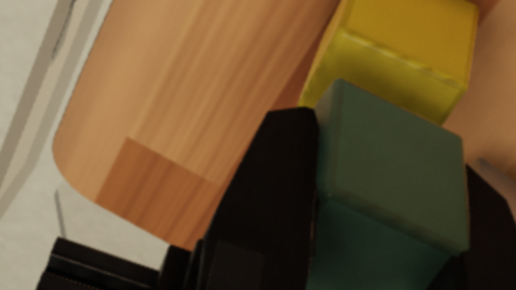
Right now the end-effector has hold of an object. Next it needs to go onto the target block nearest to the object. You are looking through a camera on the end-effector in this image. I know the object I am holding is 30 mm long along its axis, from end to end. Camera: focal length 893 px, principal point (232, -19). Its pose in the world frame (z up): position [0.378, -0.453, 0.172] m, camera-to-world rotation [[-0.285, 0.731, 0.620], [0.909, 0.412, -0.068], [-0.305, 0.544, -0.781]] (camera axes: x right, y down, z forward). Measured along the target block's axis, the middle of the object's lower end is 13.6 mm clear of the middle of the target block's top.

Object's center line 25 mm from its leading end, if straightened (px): (337, 246)
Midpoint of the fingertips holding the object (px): (366, 178)
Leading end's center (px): (364, 148)
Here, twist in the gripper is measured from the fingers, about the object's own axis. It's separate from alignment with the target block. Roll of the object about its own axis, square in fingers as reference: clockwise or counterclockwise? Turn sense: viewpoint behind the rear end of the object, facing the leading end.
Clockwise
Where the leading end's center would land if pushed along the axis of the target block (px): (376, 103)
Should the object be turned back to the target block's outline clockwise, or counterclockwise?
counterclockwise
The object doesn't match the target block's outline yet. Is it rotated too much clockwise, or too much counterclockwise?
It's rotated too much clockwise.
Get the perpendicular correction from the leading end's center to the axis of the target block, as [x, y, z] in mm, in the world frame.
[0.3, -0.1, 0.0]
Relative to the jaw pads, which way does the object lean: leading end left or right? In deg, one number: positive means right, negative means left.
0
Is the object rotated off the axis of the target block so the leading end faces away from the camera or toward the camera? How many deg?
Away, 1°
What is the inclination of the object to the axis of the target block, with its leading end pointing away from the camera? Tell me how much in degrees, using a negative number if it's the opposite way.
1
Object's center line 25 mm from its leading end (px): (357, 250)
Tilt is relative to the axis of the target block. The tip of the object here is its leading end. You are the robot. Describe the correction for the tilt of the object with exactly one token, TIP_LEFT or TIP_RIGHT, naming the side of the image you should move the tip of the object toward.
TIP_RIGHT
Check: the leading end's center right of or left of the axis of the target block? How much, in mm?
0 mm
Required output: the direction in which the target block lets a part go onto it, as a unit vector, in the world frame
[0.00, 0.00, -1.00]
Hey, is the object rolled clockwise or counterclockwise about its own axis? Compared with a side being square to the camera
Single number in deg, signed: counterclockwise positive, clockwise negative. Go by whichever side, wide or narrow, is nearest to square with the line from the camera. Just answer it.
-27
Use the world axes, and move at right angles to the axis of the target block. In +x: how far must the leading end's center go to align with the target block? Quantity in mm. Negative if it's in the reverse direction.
0
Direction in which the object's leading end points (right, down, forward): [0.17, -0.56, 0.81]
